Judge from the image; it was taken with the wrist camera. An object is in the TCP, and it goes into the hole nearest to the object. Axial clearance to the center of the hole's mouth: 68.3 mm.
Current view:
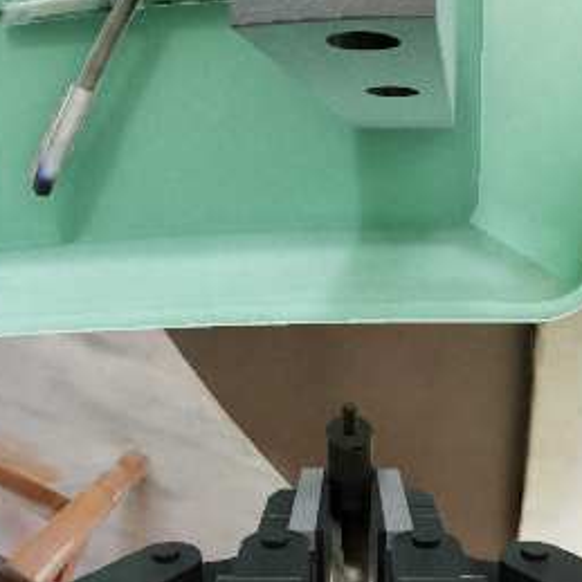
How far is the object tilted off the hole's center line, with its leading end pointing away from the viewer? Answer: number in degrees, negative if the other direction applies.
-27

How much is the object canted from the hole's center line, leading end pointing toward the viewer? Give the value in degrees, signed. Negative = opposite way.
+27

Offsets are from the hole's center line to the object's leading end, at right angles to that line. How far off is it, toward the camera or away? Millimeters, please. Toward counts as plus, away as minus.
-4 mm

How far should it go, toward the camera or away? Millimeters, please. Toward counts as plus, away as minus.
+4 mm

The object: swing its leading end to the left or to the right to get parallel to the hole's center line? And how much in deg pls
0°

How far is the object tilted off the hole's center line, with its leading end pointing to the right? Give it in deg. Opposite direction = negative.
0
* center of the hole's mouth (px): [363, 41]
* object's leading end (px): [349, 403]
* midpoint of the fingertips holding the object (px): [350, 519]
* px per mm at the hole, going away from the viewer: 1.5
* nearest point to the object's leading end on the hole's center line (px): [358, 409]
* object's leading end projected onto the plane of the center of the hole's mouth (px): [353, 47]
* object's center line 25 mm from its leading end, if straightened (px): [349, 521]
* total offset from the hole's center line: 5 mm
